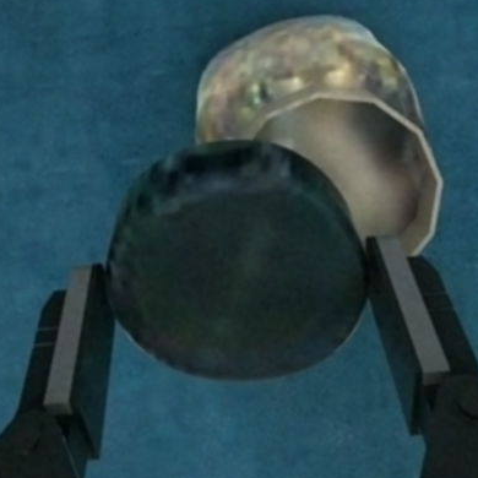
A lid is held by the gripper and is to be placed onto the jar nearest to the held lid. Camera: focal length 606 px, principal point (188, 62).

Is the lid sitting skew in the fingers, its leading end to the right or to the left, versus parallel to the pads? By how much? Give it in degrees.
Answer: 0°
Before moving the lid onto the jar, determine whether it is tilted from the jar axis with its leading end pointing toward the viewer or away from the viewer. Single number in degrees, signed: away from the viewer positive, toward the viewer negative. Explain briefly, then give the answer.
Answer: If it were straight, the lid would be seen about 26° from end-on
It's seen about 42° from end-on
Its tail end leans 42 - 26 = 16° away from the viewer, so its leading end points toward the viewer
Answer: -16
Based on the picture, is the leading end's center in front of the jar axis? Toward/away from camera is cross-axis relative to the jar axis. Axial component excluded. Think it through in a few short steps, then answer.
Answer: Leading end at (235, 248), jar at (332, 197)
Gap along the axis ≈ 15.5 mm
Pushed straight on, it lands at (234, 224)
Its miss has a component of 2.7 px away from the viewer
Scale that way ≈ 3.31 px/mm
Offset = 2.7 / 3.31 = 0.8 mm
Answer: No
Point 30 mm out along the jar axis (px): (356, 245)
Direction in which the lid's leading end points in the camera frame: [0.01, -0.42, 0.91]
